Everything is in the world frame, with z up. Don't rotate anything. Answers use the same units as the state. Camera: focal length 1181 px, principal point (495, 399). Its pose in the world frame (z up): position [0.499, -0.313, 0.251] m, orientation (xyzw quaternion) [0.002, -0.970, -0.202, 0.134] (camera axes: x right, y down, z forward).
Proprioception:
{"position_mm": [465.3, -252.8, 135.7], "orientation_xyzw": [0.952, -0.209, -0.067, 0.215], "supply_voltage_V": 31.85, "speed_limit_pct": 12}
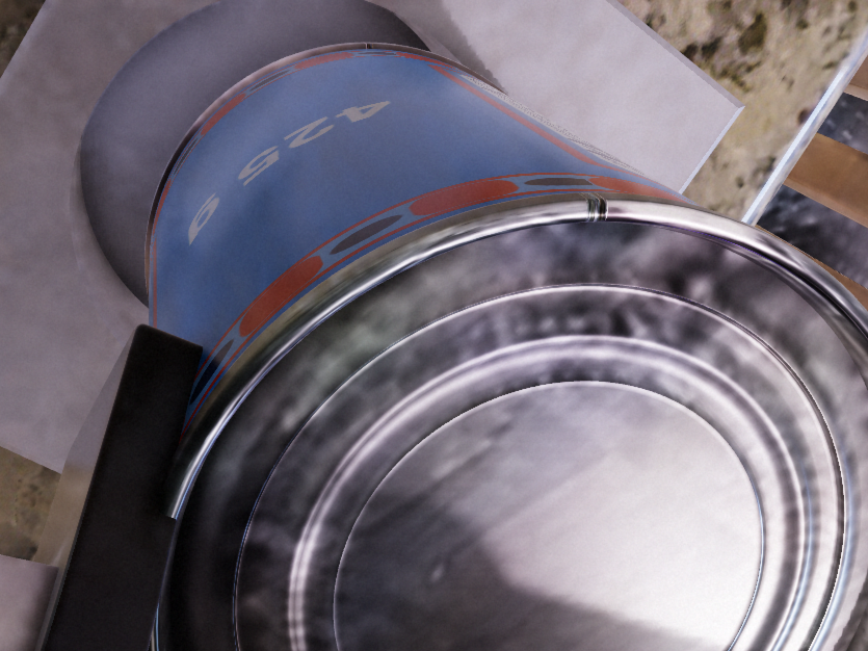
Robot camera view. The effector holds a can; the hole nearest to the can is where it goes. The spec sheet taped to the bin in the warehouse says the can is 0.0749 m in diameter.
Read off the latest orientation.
[0.952, -0.209, -0.067, 0.215]

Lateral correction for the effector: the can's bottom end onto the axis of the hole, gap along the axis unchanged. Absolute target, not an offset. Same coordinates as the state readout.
[476.0, -259.4, 135.7]

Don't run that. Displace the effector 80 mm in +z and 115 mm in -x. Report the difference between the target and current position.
[-115.0, 0.0, 80.0]
